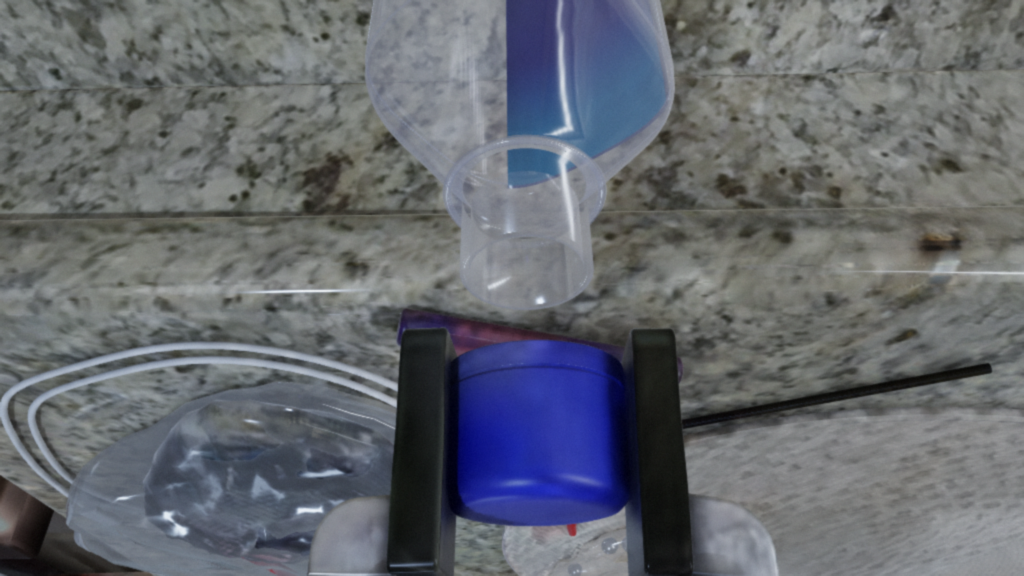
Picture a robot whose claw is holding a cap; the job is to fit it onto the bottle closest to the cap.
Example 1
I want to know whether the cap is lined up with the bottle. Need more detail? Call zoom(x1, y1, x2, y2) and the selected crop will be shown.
zoom(330, 70, 830, 570)
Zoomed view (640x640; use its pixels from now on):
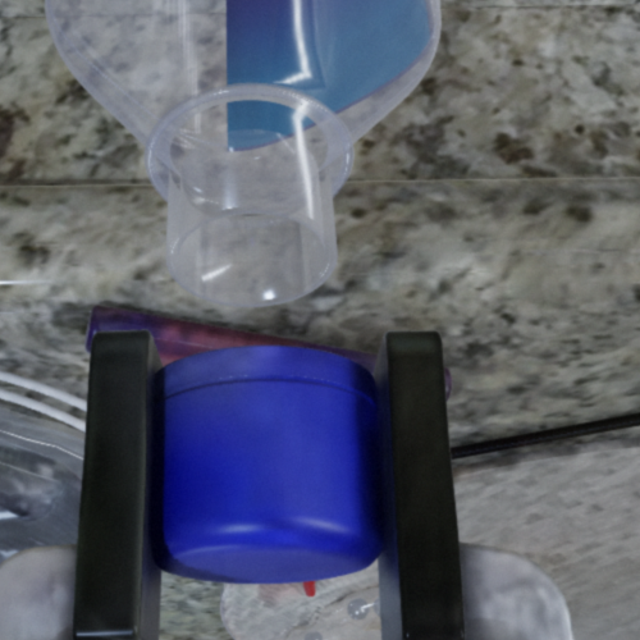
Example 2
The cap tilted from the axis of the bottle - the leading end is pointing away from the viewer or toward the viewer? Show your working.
If it were straight, the cap would be seen about 61° from end-on
It's seen about 70° from end-on
Its tail end leans 70 - 61 = 9° away from the viewer, so its leading end points toward the viewer
=> toward
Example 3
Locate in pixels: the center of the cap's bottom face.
[260, 388]
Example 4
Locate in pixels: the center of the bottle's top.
[251, 260]
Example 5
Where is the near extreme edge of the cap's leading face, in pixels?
[260, 343]
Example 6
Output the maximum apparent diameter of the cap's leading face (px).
229 px
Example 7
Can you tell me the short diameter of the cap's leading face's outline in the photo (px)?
81 px
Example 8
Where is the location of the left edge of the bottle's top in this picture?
[165, 262]
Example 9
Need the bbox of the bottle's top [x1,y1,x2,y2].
[166, 205, 338, 307]
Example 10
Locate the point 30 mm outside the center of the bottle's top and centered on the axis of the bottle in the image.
[255, 447]
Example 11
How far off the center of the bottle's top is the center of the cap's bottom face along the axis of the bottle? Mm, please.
21.1 mm
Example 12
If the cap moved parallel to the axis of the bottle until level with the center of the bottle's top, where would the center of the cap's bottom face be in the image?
[257, 262]
